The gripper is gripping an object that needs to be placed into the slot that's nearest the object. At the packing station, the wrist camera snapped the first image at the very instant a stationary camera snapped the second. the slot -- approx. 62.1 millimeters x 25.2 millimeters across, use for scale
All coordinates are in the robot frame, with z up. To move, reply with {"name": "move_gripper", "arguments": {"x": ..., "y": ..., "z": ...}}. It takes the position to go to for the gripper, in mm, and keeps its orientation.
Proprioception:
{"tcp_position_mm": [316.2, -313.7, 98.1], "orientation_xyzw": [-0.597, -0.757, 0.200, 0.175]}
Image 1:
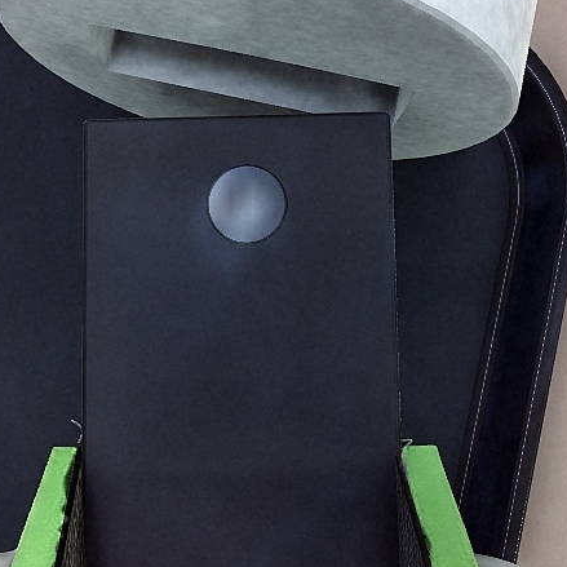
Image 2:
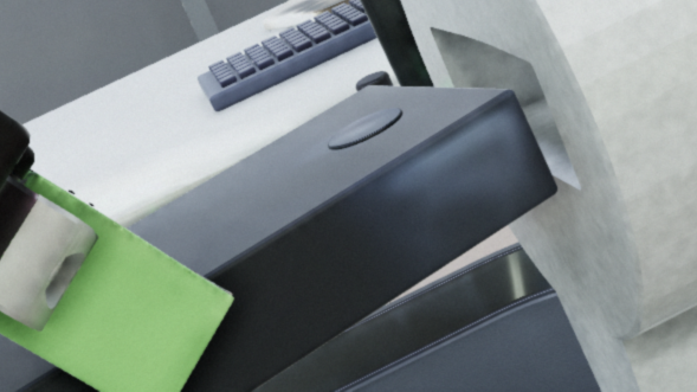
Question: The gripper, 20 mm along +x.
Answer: {"name": "move_gripper", "arguments": {"x": 336.2, "y": -313.7, "z": 98.1}}
